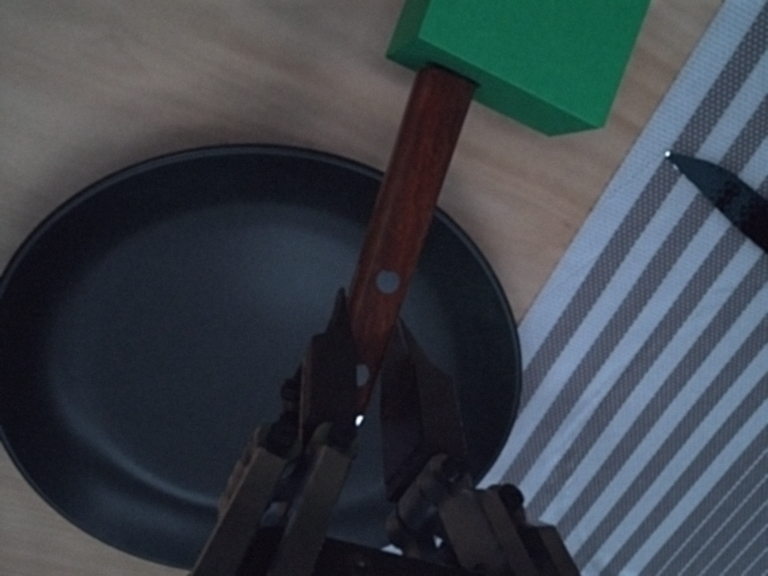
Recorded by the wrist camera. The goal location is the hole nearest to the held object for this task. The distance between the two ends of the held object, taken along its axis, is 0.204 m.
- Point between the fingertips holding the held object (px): [364, 298]
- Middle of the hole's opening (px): [449, 75]
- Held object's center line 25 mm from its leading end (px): [419, 158]
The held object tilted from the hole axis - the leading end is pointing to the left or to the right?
Left
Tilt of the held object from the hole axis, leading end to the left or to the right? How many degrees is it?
Left, 2 degrees
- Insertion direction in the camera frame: [0.35, -0.94, 0.00]
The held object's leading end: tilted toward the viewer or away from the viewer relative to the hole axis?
Away
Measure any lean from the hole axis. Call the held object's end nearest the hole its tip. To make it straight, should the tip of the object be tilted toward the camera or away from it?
The tip should be tilted 5° toward the camera.
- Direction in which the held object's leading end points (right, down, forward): [0.30, -0.95, 0.09]
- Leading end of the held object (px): [445, 77]
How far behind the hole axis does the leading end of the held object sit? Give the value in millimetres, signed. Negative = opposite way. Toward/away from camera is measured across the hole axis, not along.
-1.8
